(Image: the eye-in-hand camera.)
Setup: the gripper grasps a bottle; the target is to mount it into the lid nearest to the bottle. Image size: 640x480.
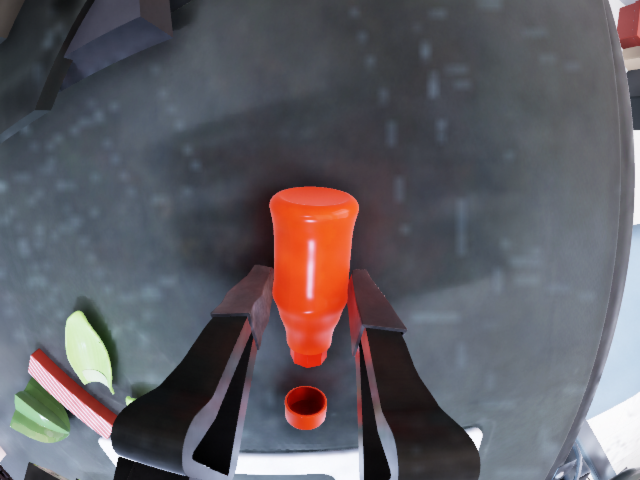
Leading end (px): (308, 355)
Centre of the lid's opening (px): (305, 400)
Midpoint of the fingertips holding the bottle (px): (311, 275)
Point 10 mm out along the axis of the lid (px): (306, 387)
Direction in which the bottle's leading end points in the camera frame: [-0.05, 0.92, 0.39]
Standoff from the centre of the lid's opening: 2.61 cm
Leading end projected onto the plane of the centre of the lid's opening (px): (306, 393)
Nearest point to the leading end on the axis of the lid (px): (307, 363)

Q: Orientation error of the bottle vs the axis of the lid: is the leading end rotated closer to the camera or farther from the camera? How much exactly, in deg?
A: 0 deg

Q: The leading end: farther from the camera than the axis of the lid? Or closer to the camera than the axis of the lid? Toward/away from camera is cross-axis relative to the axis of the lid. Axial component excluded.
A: Farther

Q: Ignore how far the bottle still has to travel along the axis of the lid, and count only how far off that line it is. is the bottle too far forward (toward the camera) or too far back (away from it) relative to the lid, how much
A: too far back, 4.9 mm
